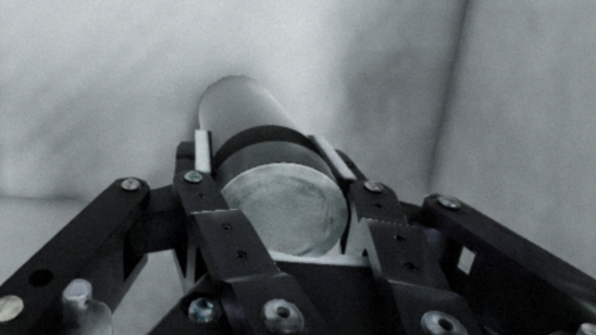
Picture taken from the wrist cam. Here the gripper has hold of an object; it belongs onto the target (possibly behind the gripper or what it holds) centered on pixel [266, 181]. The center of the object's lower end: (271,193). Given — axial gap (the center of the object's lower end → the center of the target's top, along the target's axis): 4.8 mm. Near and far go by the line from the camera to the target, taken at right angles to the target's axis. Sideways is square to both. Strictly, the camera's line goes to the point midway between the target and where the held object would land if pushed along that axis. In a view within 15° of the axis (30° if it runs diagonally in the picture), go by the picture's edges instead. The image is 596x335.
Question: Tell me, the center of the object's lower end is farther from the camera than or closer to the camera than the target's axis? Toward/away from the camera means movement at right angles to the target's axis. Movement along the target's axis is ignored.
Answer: Farther
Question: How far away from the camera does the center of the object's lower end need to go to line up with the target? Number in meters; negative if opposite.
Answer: -0.0023
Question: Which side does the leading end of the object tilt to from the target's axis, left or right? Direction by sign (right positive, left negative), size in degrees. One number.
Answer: +6
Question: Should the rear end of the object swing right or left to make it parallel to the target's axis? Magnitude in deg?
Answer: Right, 6 degrees
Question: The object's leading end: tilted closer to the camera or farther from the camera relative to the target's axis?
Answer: Closer
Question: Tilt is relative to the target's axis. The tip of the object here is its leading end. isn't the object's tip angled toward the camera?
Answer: yes
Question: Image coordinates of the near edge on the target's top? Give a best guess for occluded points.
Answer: (244,129)
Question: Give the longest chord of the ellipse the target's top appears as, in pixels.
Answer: 120 px
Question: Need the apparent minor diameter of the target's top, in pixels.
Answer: 108 px
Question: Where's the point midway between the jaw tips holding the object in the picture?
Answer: (255,152)
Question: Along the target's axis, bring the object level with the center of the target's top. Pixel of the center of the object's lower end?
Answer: (268,187)
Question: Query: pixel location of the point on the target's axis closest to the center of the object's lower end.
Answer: (269,187)
